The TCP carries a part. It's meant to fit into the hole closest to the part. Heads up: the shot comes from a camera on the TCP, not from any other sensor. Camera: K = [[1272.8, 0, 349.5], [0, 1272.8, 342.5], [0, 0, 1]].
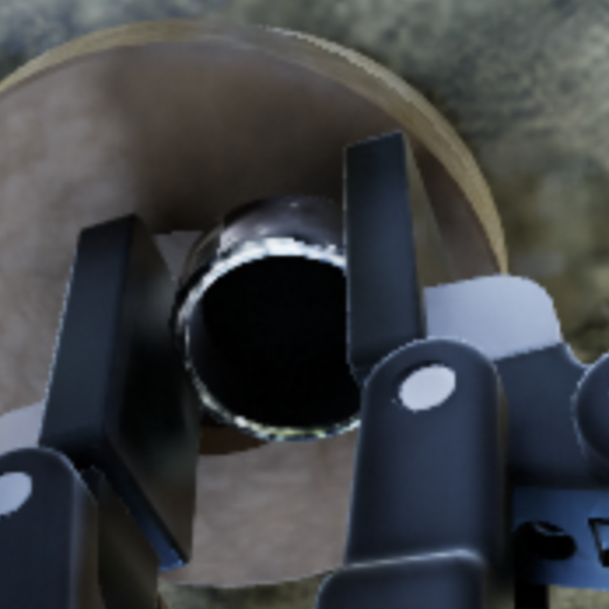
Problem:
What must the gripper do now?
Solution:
Tilt the part's back end 3 degrees left, pivoting on its leading end. Shift the part 10.1 mm left and 12.3 mm farther from the camera. Then slide it straight in.
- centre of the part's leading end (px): [294, 297]
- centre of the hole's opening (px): [198, 349]
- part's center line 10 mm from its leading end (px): [289, 340]
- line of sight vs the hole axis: 32 degrees
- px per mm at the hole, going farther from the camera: 6.6
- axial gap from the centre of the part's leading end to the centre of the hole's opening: 2.7 mm
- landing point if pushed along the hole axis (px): [296, 287]
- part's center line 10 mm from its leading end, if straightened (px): [286, 337]
